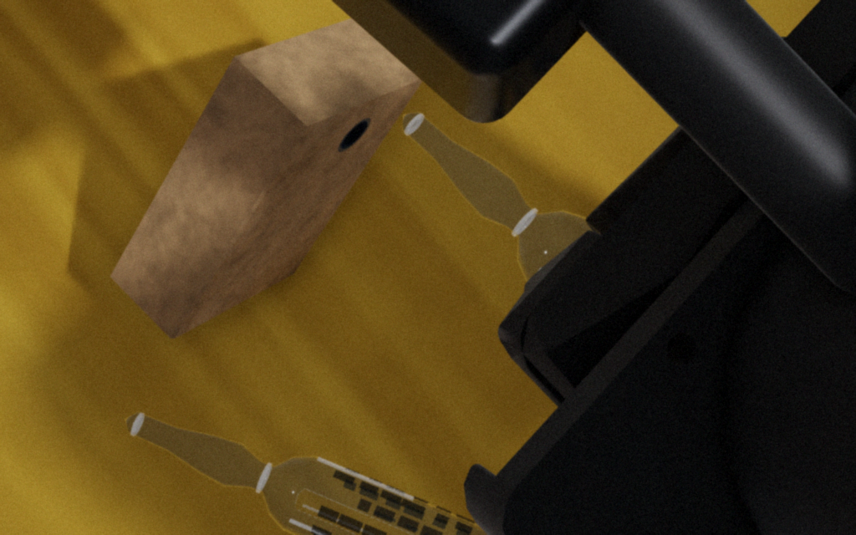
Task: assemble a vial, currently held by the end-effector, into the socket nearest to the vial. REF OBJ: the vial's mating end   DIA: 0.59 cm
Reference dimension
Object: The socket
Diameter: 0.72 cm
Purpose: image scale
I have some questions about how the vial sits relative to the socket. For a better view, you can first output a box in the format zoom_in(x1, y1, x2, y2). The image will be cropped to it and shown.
zoom_in(310, 0, 560, 250)
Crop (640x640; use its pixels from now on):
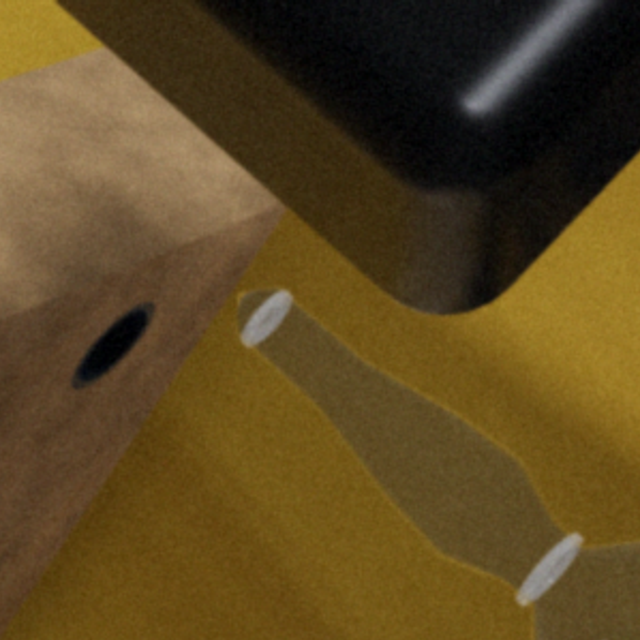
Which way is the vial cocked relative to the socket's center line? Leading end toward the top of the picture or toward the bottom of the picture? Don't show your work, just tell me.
down
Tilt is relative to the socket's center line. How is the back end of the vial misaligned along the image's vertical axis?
Tilted up
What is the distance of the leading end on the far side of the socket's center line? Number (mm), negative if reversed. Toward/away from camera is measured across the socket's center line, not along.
0.4
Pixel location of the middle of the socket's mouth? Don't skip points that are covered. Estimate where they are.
[113, 345]
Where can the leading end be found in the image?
[238, 293]
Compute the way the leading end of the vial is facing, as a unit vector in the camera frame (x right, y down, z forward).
[-0.73, -0.66, 0.19]
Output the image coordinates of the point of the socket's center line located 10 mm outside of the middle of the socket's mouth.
[205, 434]
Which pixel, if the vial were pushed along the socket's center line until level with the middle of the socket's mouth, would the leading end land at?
[199, 256]
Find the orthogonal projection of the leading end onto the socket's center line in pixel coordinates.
[151, 382]
